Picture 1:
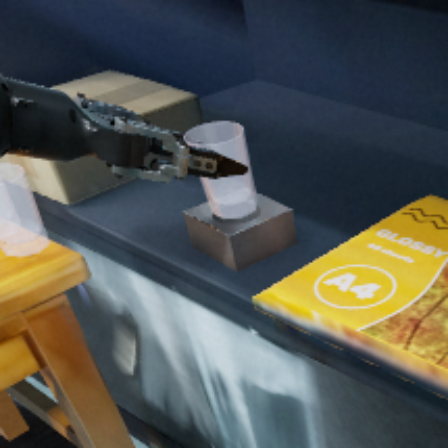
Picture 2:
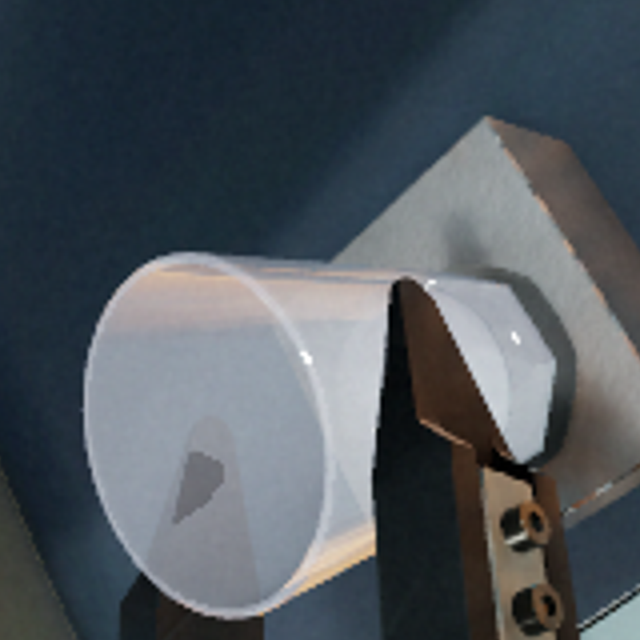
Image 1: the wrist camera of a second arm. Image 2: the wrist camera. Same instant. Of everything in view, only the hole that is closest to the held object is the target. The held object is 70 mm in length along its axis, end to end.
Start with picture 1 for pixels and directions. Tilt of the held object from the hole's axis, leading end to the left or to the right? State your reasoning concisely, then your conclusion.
Leading end at [236, 209]
50 mm back along its center line: [220, 155]
If it were straight, that would be at [224, 155]
The difference has a component of 4.2 px to the left
At about 1.17 px/mm, that's 4.2 / 1.17 = 3.6 mm
Its back end leans asin(3.6 / 50) = 4° that way, so its leading end points to the right
So: Right
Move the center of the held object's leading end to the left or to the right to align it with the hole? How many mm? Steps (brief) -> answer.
Leading end at [236, 209], hole at [236, 212]
Gap along the axis ≈ 3.5 mm
Pushed straight in, it lands at [236, 212]
Its miss has a component of 0.1 px to the right
Scale that way ≈ 1.09 px/mm
Offset = 0.1 / 1.09 = 0.1 mm
So: 0.1 mm left
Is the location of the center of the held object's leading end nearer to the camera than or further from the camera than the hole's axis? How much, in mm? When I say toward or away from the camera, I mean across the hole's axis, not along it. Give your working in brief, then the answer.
Picture 1: leading end at [236, 209], hole at [236, 212]
Picture 2: leading end at [463, 379], hole at [472, 378]
Let g be the gap along the axis, d the offset away from picture 1's camera, and s the offset to the right in picture 1
s ≈ 0.1 mm
In picture 1 it looks 3.1 mm out along the axis: 0.91 g + 0.42 d = 3.1
In picture 2 it looks 1.8 mm out along the axis: 0.54 g + 0.84 d - 0.07 s = 1.8
Solving: g = 3.4 mm, d = -0.1 mm
So: 0.1 mm nearer
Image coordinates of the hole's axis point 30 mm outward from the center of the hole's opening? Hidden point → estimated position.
[230, 181]
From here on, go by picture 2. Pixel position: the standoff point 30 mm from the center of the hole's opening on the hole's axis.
[378, 388]
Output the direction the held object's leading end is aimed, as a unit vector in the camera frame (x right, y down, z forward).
[0.65, -0.01, 0.76]
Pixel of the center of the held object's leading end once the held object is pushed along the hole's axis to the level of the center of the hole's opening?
[473, 378]
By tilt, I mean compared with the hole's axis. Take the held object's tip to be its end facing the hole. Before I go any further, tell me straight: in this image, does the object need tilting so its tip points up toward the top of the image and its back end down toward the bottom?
No
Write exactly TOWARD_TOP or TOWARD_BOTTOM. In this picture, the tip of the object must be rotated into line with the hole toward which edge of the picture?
TOWARD_BOTTOM
